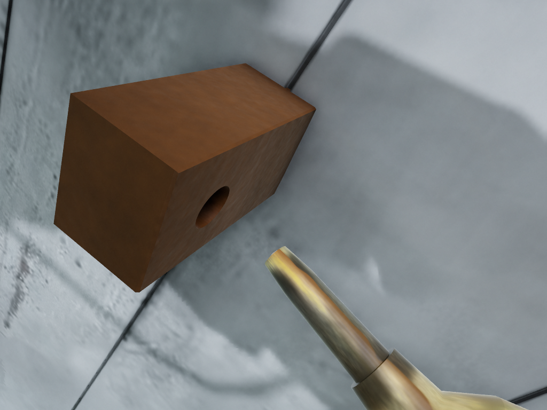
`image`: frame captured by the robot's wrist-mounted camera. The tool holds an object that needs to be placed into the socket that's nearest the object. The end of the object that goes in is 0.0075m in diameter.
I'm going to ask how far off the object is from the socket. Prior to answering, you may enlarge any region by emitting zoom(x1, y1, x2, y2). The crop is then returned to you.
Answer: zoom(140, 110, 400, 370)
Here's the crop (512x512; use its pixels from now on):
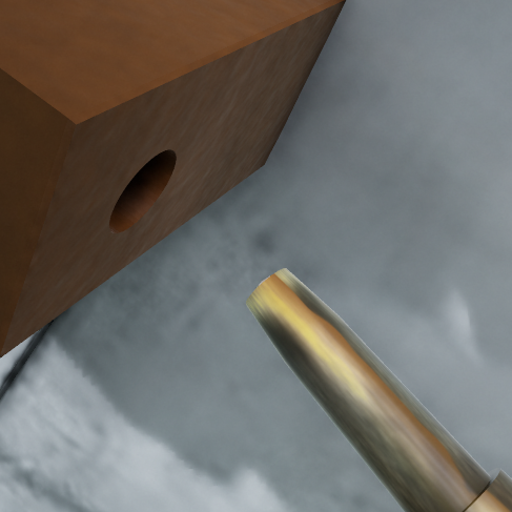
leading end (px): [261, 281]
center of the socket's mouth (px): [143, 191]
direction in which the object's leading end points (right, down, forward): [-0.64, -0.71, 0.31]
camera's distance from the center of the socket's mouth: 8.2 cm
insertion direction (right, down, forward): [-0.80, -0.57, 0.21]
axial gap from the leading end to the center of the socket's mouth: 13.7 mm
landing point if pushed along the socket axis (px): [159, 205]
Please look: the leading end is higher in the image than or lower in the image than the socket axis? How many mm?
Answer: lower, 0.1 mm
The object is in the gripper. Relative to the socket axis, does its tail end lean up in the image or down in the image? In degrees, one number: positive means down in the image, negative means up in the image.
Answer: 12
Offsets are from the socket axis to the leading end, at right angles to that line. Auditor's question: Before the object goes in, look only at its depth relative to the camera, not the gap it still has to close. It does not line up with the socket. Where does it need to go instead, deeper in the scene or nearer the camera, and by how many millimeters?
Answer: Nearer the camera, 7.1 mm
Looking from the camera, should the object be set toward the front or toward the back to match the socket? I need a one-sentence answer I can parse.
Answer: It should be set toward the front.
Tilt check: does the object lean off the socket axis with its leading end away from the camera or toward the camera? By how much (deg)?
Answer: away, 5°
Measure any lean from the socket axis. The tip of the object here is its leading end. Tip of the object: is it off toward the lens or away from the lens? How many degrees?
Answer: Away from the lens, 5°
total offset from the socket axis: 7.1 mm
